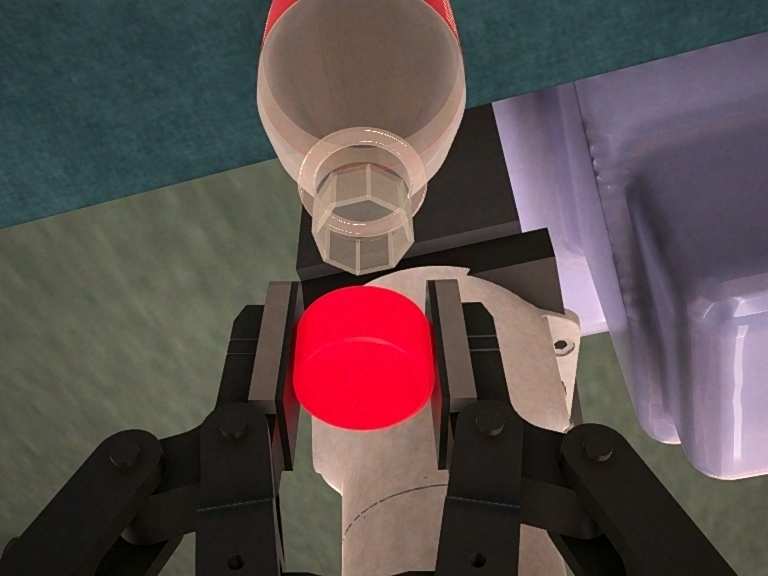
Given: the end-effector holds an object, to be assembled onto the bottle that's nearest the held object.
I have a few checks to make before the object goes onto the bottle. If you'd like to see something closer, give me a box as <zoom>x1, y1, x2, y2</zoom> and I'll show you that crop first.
<zoom>230, 150, 520, 440</zoom>
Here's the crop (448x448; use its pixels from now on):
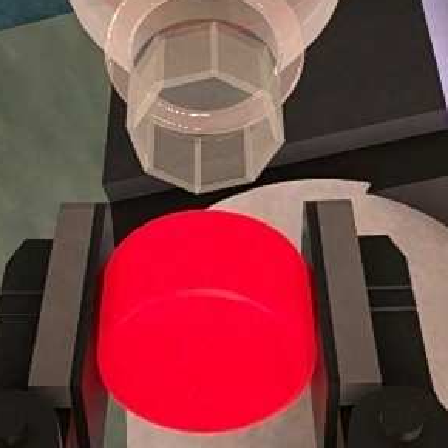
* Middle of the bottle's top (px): (205, 133)
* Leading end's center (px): (206, 281)
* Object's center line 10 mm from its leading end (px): (206, 332)
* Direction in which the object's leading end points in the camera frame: [-0.02, -0.66, 0.75]
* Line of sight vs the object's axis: 44 degrees
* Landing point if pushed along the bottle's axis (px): (206, 181)

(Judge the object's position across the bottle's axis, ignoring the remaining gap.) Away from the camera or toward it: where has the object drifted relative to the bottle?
Away from it

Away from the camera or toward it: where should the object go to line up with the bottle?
Toward it

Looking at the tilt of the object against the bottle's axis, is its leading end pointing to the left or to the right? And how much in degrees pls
0 degrees
